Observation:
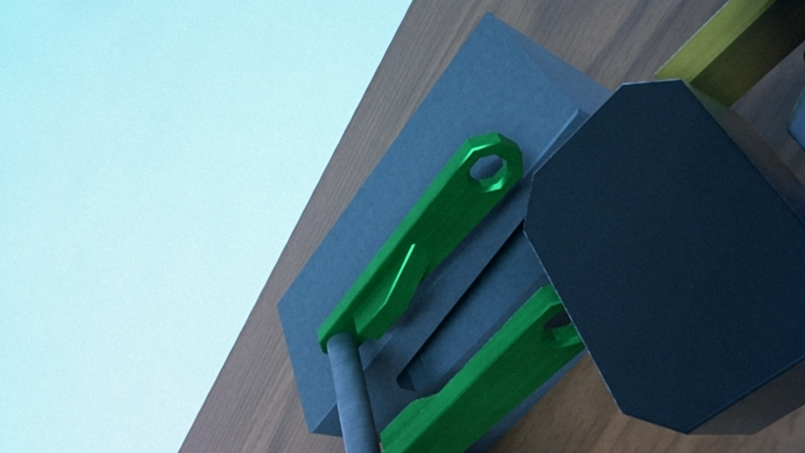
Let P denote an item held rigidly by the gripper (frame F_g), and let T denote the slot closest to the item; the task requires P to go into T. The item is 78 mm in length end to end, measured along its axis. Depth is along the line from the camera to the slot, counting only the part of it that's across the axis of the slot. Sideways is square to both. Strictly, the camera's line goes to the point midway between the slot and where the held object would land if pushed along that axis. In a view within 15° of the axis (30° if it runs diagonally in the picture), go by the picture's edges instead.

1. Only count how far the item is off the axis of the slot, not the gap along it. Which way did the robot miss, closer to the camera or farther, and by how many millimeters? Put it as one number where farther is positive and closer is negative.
-34.7 mm
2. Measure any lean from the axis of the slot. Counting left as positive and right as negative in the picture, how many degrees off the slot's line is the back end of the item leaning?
5°
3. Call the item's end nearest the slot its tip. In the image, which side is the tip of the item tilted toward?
Right
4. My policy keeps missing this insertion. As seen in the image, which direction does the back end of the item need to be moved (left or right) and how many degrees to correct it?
Right, 5 degrees
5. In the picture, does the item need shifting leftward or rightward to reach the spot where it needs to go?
It needs shifting rightward.
